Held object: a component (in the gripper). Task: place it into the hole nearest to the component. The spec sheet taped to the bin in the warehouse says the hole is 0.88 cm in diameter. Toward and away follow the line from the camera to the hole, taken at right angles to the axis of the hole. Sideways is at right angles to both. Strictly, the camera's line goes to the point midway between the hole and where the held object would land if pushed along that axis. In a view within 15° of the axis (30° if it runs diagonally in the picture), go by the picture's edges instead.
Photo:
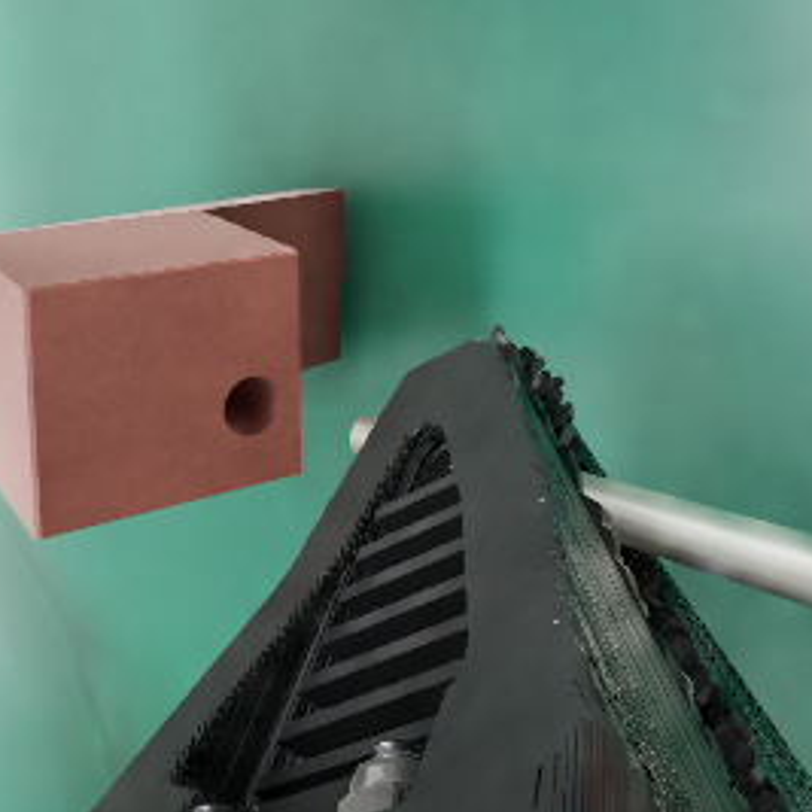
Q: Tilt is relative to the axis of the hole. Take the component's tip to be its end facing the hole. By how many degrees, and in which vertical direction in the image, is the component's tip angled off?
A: 8° down
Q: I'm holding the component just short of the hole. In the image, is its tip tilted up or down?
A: Down
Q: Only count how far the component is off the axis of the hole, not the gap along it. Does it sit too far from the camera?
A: Yes.
